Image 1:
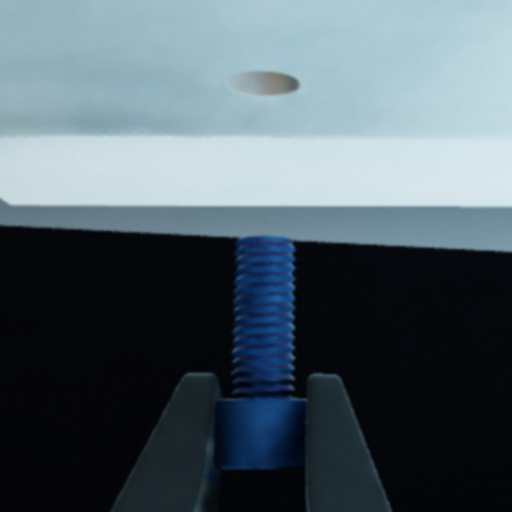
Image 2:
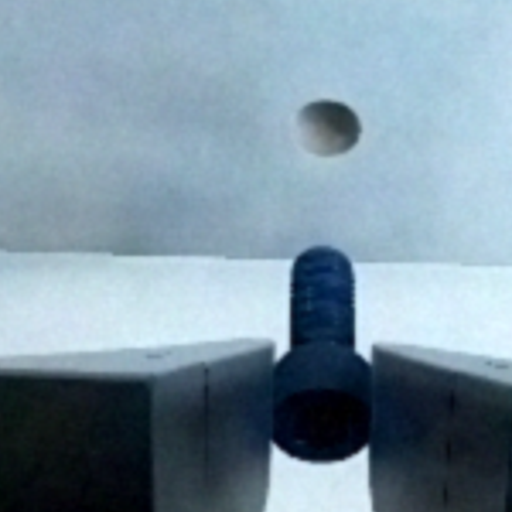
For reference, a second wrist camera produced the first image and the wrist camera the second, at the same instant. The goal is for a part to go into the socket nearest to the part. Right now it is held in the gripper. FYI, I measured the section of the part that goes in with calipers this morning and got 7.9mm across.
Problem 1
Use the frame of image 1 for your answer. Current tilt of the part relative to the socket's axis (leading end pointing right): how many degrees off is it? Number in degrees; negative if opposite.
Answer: 0
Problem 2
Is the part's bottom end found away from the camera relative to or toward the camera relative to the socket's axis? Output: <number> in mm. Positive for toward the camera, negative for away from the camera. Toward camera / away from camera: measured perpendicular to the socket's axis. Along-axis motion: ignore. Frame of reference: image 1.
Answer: -8.8
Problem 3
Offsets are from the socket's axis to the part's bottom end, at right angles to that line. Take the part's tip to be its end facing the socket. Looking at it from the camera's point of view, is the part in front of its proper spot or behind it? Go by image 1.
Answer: behind
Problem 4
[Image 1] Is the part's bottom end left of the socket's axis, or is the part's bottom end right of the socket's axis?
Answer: right
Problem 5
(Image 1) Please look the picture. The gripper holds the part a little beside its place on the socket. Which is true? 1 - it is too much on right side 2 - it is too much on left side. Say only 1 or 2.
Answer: 1
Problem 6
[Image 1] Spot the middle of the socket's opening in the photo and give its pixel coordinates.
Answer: (263, 85)
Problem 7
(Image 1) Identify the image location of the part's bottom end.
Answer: (265, 241)
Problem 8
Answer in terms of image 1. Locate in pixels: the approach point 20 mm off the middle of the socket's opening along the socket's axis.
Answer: (259, 242)
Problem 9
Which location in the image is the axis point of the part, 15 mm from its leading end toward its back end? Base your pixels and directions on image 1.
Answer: (263, 359)
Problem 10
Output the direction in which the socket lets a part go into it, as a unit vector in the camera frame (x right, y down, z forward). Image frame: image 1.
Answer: [0.00, -0.97, 0.24]
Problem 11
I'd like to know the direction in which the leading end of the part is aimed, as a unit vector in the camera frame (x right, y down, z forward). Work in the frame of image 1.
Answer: [-0.01, -0.97, 0.25]
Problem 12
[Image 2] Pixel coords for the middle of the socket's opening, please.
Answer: (325, 129)
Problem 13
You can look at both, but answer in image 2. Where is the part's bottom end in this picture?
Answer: (322, 271)
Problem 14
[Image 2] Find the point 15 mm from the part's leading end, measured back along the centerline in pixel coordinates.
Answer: (322, 351)
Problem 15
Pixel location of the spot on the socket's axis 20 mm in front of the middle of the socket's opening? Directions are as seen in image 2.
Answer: (324, 224)
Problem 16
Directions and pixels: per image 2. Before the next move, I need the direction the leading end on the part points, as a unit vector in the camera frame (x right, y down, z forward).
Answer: [0.03, -0.61, 0.80]
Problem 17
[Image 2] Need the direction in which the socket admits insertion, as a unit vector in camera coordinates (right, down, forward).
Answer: [0.03, -0.62, 0.79]
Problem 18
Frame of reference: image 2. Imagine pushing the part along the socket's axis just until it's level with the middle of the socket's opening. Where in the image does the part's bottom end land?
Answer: (324, 183)
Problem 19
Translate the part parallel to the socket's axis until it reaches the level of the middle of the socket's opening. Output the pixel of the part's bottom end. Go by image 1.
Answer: (267, 107)
